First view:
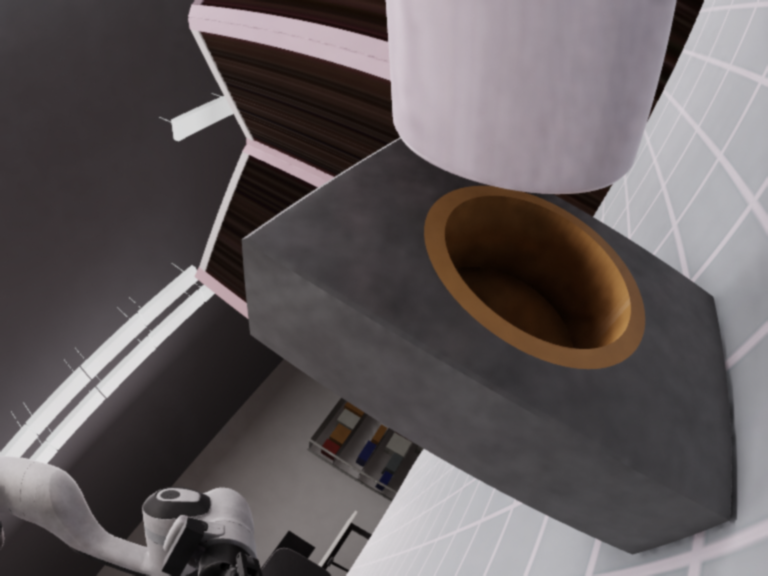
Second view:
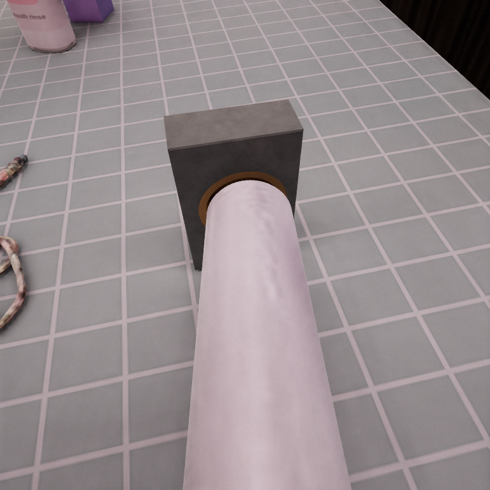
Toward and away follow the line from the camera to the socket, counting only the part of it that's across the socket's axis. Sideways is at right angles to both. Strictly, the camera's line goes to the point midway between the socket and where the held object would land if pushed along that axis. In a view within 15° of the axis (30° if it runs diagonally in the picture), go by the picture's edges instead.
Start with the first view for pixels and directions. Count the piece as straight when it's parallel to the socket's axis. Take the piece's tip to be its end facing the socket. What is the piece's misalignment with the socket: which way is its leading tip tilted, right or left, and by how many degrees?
Right, 12 degrees
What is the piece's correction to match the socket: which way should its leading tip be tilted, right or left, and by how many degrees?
Left, 12 degrees
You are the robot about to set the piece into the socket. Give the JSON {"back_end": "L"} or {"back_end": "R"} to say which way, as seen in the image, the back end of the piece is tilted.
{"back_end": "L"}
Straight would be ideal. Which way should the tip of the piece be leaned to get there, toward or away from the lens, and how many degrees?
Toward the lens, 10°
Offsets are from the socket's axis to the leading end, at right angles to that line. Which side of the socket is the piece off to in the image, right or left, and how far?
Left, 17.4 mm
